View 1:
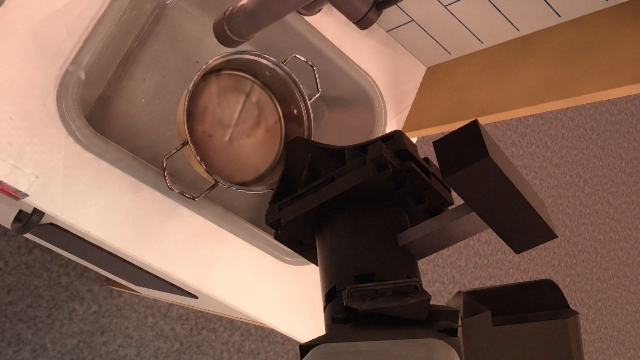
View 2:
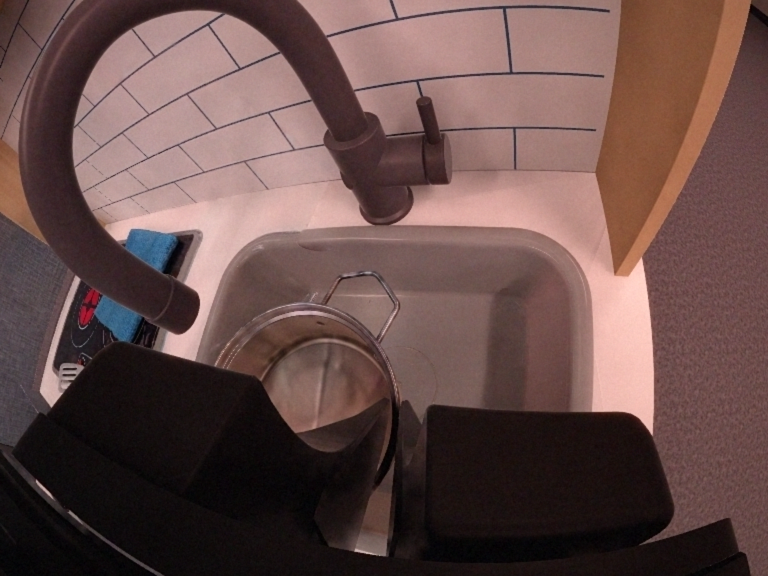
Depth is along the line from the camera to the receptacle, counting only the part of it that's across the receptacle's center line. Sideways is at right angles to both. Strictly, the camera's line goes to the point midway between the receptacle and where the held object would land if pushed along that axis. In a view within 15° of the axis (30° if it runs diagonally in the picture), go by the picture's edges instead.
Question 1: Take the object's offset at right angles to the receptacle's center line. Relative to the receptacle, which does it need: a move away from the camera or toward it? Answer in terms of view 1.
away
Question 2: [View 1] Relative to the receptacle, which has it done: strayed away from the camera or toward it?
toward
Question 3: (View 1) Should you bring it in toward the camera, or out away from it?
Out away from it
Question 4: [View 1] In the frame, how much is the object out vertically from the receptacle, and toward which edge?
12 mm, toward the bottom edge
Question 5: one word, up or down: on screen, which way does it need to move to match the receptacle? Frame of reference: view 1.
up
